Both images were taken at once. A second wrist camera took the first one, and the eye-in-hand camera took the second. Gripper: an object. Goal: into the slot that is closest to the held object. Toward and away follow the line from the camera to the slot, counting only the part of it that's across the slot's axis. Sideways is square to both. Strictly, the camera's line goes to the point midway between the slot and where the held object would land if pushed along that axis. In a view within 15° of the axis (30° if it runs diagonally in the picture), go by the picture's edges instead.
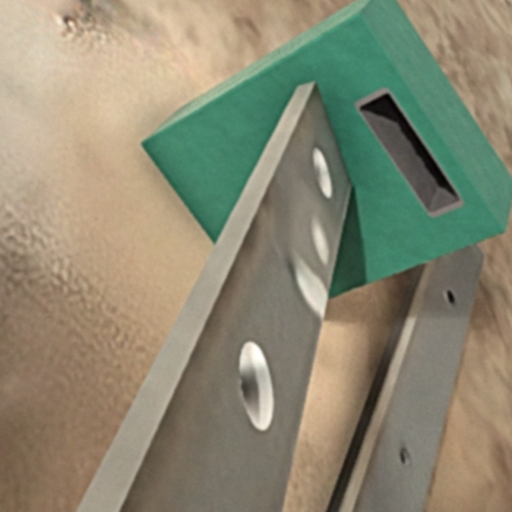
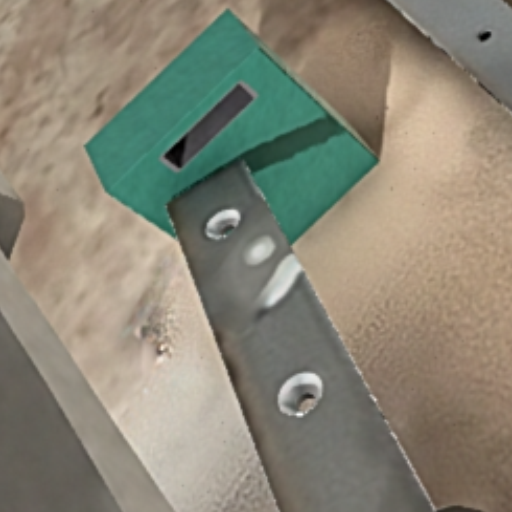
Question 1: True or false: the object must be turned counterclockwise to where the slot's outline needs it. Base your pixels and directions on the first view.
True

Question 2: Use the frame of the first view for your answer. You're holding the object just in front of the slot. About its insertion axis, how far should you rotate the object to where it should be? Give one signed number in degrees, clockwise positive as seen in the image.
-15°

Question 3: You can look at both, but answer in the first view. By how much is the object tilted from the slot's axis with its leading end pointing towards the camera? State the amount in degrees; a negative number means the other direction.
-12

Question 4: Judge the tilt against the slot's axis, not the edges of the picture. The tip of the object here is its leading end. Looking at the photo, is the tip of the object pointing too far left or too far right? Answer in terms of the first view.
It's pointing too far left.
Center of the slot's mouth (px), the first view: (409, 154)
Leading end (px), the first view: (325, 135)
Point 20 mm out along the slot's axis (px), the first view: (385, 205)
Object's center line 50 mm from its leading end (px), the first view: (285, 253)
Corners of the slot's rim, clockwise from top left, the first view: (357, 107), (388, 91), (461, 200), (429, 213)
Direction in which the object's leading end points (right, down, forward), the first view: [0.15, -0.29, 0.94]
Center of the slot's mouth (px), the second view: (209, 126)
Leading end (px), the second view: (206, 186)
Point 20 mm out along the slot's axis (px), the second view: (240, 175)
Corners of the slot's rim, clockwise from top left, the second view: (162, 156), (238, 83), (255, 97), (180, 169)
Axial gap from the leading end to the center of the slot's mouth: 3 mm
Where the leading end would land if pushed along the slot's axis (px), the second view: (202, 180)
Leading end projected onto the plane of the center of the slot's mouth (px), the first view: (329, 130)
